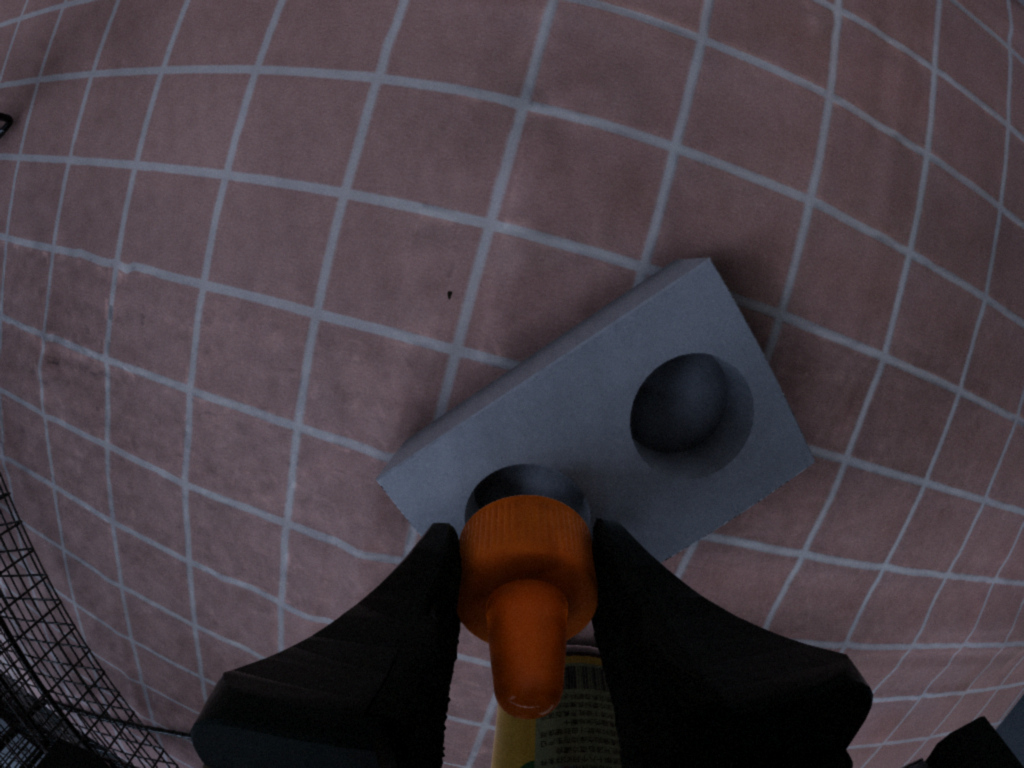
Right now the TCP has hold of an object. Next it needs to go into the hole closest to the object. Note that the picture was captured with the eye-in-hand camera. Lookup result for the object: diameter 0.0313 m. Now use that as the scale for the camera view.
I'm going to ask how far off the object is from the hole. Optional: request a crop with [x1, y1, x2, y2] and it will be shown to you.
[330, 348, 750, 768]
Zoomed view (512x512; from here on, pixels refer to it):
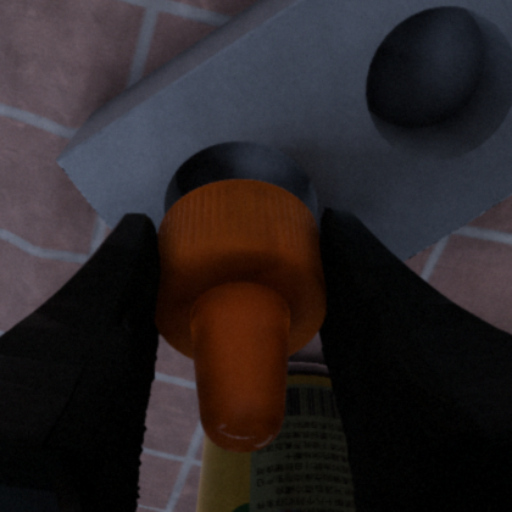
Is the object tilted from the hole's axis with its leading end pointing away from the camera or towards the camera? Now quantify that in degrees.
7° towards
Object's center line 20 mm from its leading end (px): (241, 318)
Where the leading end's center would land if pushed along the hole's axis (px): (240, 211)
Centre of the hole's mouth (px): (240, 212)
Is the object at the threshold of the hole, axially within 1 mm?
No
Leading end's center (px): (238, 245)
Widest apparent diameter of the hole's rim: 153 px
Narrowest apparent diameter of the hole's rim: 133 px
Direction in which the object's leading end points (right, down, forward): [0.00, -0.34, 0.94]
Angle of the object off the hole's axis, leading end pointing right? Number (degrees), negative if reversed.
-4
